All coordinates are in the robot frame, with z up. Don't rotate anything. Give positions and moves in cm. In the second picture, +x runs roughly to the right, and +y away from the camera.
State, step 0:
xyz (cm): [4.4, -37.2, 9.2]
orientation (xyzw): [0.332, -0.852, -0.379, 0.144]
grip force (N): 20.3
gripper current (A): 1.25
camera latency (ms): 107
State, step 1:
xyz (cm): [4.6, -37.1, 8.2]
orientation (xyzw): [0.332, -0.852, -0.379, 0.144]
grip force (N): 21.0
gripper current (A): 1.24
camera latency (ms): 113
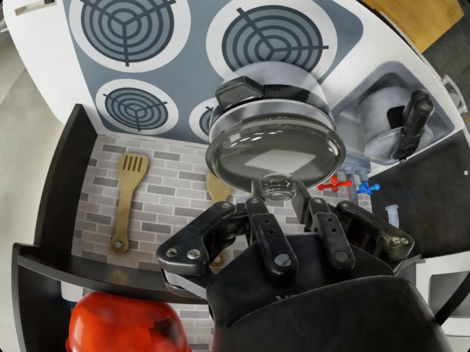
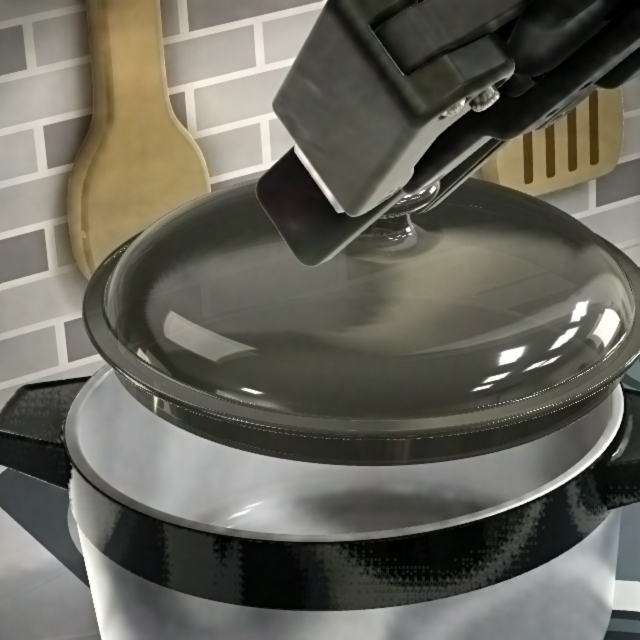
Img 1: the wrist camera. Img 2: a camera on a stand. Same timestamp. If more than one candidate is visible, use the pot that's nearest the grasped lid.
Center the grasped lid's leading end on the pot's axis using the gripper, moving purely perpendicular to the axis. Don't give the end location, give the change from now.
[-0.6, 0.7, 0.0]

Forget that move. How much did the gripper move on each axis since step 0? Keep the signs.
[0.2, 0.1, -1.0]

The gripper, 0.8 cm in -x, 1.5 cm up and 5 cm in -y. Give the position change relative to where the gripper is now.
[-0.8, -5.0, 1.5]
